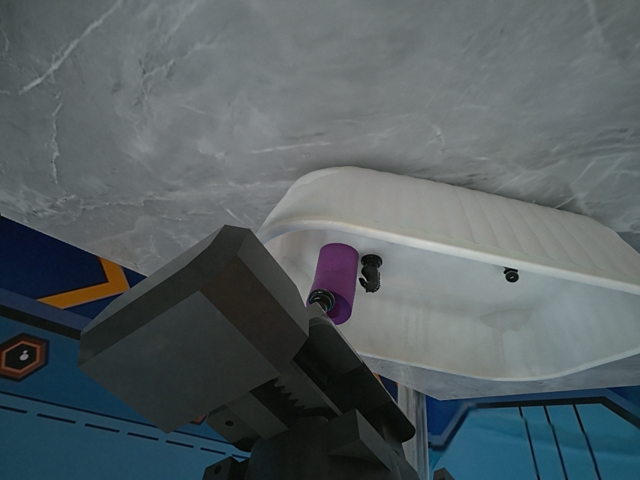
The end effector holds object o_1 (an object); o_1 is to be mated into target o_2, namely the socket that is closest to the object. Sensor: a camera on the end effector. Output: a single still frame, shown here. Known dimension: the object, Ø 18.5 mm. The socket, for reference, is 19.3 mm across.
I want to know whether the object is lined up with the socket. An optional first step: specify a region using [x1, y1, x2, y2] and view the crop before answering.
[290, 250, 390, 350]
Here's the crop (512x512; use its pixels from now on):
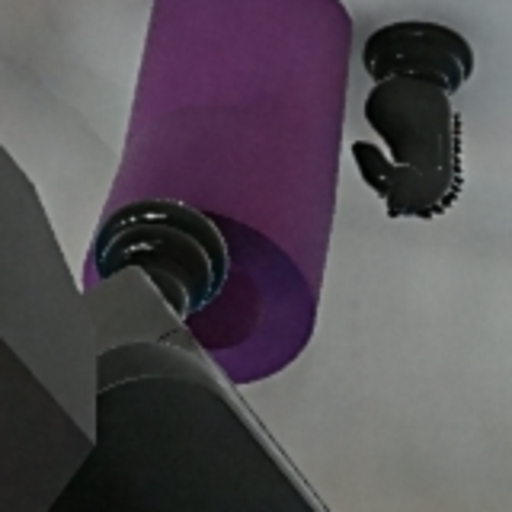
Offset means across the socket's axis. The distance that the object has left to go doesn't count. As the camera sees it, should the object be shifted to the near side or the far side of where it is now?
the far side
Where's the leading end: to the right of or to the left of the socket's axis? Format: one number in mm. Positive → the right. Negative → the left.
-6.6
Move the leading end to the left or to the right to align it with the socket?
right
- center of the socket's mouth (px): [196, 300]
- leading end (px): [162, 249]
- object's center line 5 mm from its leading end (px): [156, 273]
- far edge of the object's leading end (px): [148, 299]
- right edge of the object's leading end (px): [227, 267]
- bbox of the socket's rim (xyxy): [131, 248, 263, 350]
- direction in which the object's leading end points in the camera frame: [0.16, -0.46, 0.87]
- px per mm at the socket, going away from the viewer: 5.1
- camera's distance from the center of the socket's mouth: 23.0 cm
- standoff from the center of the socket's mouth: 5.2 mm
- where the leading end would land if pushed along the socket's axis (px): [169, 225]
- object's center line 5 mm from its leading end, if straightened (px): [154, 274]
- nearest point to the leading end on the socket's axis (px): [189, 326]
